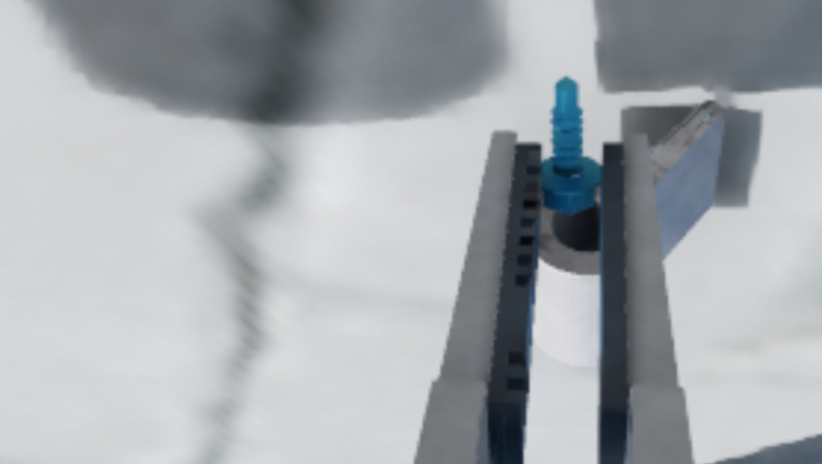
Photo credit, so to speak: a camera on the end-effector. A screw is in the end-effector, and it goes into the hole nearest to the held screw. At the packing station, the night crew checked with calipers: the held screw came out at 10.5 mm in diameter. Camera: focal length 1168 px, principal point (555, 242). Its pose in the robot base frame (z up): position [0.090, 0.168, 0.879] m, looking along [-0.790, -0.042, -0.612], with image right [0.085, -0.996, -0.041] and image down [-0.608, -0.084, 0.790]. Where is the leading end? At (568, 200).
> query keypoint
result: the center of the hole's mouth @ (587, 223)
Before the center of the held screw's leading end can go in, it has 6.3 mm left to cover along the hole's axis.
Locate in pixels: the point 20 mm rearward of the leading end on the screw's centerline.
(566, 80)

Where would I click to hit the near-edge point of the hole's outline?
(587, 252)

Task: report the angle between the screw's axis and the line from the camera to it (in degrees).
57°

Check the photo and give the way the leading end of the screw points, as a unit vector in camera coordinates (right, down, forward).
[0.02, 0.81, 0.58]

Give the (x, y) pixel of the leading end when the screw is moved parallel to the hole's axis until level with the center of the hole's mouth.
(568, 226)

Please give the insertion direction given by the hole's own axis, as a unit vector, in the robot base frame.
[-0.99, -0.10, 0.00]

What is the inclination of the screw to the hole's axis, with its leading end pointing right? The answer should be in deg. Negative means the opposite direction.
1

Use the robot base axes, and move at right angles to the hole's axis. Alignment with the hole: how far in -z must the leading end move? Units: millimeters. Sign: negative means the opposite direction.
0.6

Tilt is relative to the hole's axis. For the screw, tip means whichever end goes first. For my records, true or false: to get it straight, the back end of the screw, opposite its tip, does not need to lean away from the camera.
True

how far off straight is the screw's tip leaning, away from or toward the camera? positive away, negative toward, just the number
-17°

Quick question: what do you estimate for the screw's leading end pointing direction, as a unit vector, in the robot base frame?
[-0.95, -0.12, 0.29]

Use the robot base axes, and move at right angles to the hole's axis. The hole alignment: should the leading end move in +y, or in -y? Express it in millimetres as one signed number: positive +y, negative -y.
-2.9

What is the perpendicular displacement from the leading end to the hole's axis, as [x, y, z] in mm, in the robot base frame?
[0.3, -2.9, -0.6]
